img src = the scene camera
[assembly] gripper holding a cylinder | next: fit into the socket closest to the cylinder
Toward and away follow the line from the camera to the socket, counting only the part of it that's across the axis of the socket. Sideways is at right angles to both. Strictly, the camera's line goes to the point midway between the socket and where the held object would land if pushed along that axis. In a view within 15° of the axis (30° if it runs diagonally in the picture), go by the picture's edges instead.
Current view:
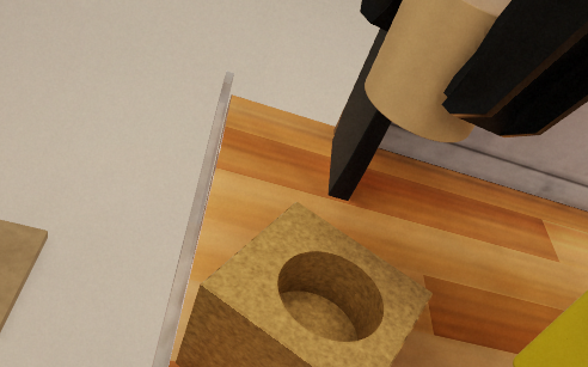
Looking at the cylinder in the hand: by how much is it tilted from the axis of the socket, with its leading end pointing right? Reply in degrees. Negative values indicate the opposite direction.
-0.2
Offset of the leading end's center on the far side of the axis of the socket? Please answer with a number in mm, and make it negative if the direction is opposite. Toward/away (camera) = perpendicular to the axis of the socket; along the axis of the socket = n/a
+26.3
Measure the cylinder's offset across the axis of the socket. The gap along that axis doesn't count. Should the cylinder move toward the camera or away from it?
toward
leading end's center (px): (417, 106)
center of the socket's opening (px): (331, 293)
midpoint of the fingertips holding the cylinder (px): (432, 72)
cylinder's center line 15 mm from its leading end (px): (447, 51)
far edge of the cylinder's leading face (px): (429, 86)
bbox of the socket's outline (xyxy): [277, 251, 383, 341]
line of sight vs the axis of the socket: 44.7°
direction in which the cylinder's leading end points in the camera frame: [-0.34, 0.68, 0.65]
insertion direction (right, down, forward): [-0.33, 0.68, 0.66]
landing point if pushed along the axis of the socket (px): (350, 231)
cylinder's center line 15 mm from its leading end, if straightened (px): (447, 51)
